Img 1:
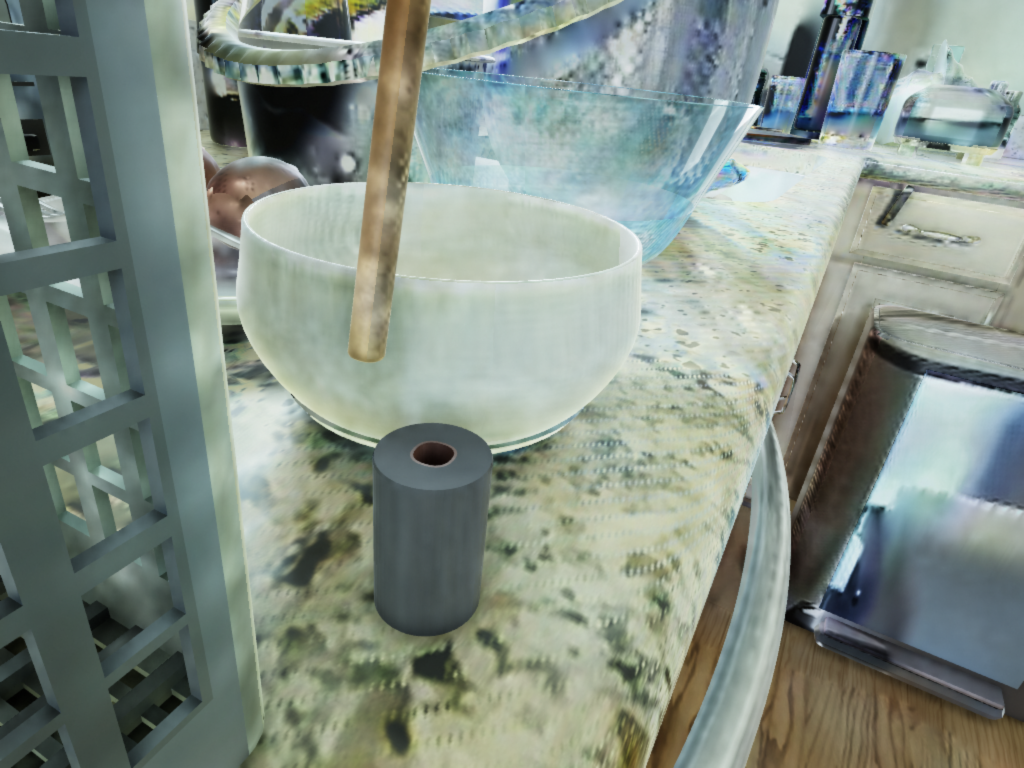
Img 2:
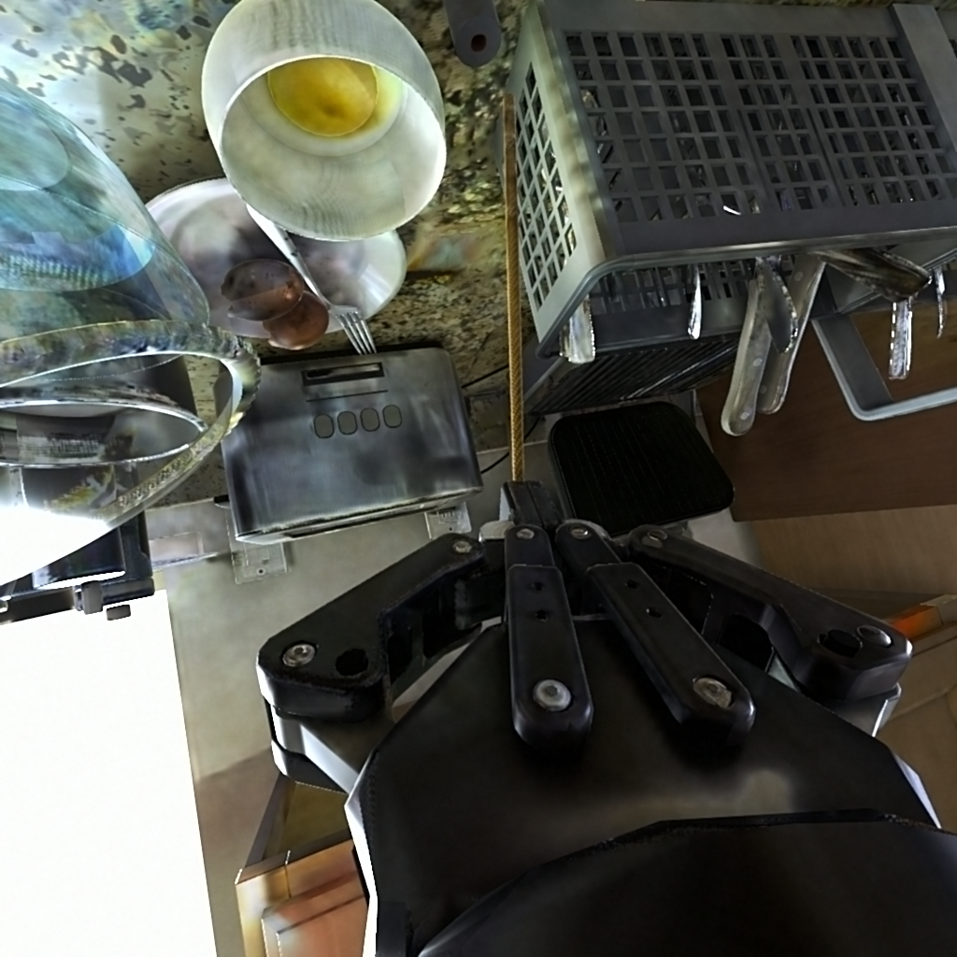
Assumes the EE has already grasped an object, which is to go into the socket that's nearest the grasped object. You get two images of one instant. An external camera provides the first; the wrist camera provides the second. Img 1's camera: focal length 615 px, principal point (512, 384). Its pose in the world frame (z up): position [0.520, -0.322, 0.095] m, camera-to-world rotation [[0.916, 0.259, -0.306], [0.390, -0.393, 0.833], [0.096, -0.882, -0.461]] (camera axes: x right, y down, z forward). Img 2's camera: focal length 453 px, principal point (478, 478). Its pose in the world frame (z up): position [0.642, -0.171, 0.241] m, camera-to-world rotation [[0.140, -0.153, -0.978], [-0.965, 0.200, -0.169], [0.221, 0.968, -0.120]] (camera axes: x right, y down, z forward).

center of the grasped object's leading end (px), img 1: (365, 359)
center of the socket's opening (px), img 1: (433, 453)
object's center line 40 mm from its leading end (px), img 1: (401, 67)
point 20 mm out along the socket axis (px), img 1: (438, 350)
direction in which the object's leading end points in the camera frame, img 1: [-0.18, 0.94, 0.27]
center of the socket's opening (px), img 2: (478, 42)
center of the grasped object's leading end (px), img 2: (508, 97)
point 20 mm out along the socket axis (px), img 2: (488, 82)
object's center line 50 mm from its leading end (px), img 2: (511, 196)
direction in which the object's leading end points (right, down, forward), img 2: [-0.01, -0.99, 0.16]
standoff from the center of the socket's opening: 20.7 mm
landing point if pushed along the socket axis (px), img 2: (498, 58)
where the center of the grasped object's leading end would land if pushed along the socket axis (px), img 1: (367, 472)

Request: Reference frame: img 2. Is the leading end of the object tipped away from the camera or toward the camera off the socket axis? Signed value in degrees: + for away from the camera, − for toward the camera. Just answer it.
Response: +5

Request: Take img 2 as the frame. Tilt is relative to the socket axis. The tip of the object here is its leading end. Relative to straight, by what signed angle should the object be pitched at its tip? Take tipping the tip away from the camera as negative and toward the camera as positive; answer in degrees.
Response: +5°

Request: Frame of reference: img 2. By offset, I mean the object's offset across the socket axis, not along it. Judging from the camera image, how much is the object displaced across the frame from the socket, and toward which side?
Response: 6.6 mm toward the right

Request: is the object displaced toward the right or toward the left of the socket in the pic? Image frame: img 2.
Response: toward the right

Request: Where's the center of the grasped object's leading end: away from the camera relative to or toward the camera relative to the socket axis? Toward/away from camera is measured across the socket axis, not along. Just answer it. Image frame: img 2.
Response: away

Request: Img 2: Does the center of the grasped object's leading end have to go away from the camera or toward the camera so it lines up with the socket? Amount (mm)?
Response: toward, 10.3 mm

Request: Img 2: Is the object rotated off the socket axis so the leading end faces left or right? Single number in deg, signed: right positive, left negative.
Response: +11

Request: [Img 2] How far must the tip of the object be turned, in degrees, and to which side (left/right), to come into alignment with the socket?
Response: 11 degrees, left

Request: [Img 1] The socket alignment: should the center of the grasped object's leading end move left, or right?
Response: right
